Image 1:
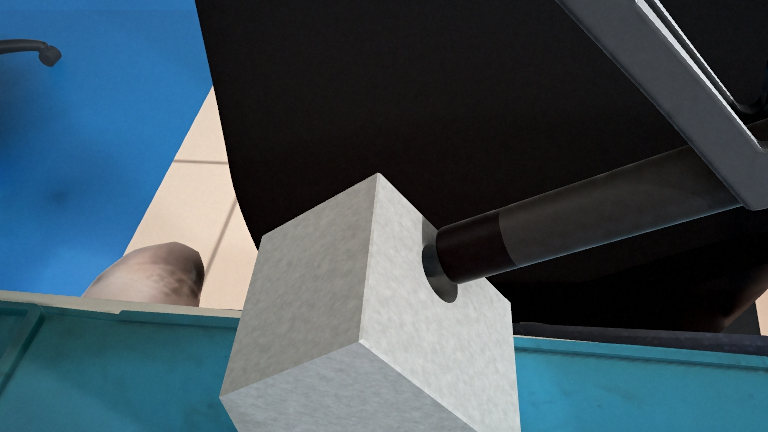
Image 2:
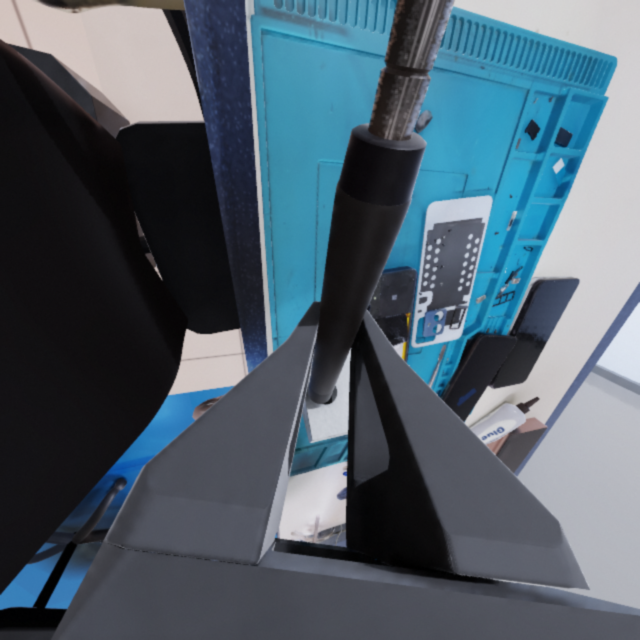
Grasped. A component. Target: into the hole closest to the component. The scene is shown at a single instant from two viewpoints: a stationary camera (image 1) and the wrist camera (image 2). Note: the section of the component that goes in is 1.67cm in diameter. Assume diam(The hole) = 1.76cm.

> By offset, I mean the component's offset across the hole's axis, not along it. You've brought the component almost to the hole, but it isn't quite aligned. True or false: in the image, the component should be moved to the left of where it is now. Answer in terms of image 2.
False

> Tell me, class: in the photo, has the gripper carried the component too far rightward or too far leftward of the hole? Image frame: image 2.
It has carried it too far leftward.

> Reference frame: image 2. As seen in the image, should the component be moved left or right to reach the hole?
Right

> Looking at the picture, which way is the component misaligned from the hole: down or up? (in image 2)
Down

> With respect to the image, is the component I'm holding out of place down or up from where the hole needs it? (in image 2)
down

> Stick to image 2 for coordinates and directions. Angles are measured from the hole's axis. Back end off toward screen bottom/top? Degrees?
Toward screen top, 7.0°

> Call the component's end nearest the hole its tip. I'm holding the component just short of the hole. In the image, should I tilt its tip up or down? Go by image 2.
Up

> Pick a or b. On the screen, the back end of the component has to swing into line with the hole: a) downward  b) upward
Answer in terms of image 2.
a
